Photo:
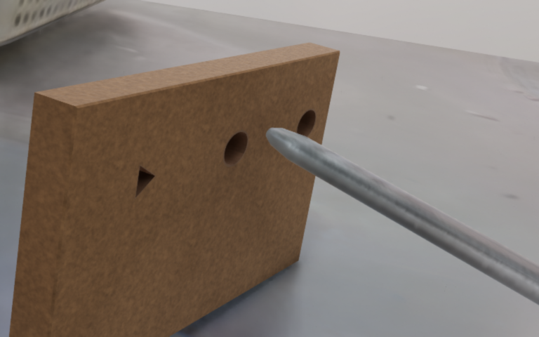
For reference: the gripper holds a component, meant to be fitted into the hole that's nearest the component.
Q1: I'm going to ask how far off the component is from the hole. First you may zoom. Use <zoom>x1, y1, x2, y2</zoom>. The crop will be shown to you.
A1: <zoom>170, 0, 420, 250</zoom>
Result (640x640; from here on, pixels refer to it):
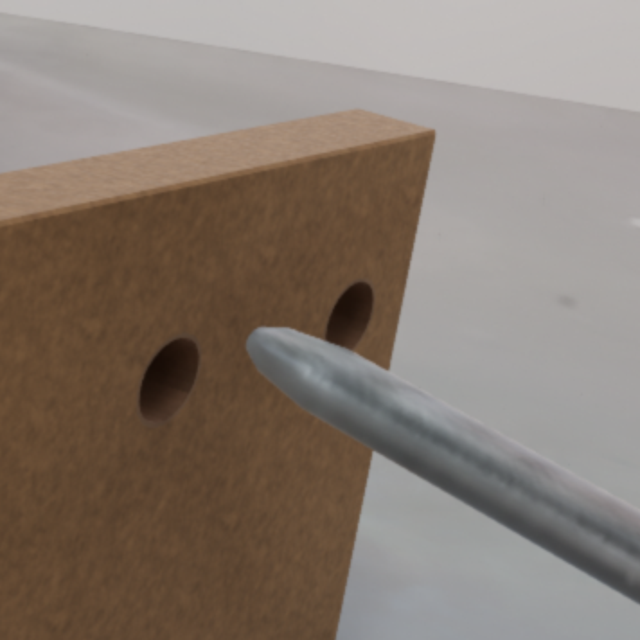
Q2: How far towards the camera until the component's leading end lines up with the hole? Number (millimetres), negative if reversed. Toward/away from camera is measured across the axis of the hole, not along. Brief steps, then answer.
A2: Leading end at (255, 339), hole at (169, 380)
Gap along the axis ≈ 12.1 mm
Pushed straight in, it lands at (189, 317)
Its miss has a component of 0.0 px farther from the camera
Scale that way ≈ 2.87 px/mm
Offset = 0.0 / 2.87 = 0.0 mm
So: 0.0
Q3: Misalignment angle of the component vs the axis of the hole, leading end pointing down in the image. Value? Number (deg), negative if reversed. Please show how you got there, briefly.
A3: Leading end at (255, 339)
50 mm back along its center line: (522, 488)
If it were straight, that would be at (547, 433)
The difference has a component of 60.3 px down in the image
At about 6.79 px/mm, that's 60.3 / 6.79 = 8.9 mm
Its tail end leans asin(8.9 / 50) = 10° that way, so its leading end points up in the image
So: -10
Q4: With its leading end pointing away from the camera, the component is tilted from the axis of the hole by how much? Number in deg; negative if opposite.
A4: 1
